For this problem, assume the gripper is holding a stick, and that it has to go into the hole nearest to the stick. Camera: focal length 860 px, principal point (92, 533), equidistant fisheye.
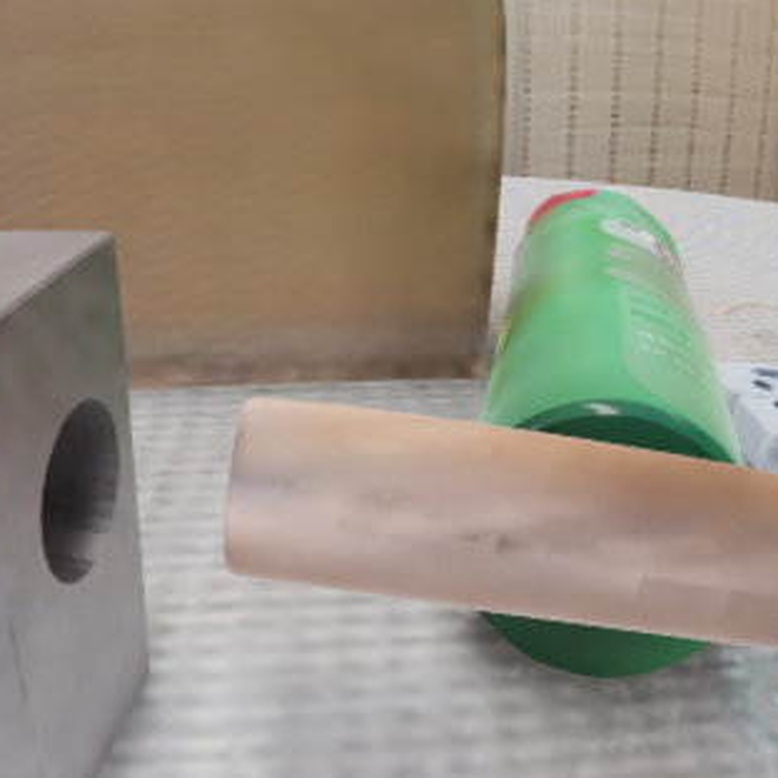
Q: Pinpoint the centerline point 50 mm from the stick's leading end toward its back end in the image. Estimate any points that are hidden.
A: (537, 524)

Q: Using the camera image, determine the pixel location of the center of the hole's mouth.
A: (83, 491)

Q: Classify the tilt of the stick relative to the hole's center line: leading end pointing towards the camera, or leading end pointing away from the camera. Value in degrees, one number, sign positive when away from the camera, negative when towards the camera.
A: -7

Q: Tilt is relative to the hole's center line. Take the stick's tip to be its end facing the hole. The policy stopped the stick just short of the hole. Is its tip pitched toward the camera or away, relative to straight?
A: Its tip is pitched toward the camera.

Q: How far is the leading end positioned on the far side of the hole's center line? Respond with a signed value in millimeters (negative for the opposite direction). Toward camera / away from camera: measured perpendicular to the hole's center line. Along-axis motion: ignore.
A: 8.0

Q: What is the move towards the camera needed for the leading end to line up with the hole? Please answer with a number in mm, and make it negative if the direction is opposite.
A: 8.0

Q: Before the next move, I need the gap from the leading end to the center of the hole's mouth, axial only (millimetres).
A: 23.1 mm

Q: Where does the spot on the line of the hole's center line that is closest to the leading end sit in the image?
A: (221, 511)

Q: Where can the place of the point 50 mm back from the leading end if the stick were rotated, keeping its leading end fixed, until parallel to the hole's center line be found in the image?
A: (544, 529)

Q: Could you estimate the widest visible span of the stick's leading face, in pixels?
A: 178 px

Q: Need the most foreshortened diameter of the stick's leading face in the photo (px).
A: 19 px

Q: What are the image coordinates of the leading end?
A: (236, 484)

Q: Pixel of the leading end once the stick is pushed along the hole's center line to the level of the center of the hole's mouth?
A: (105, 467)
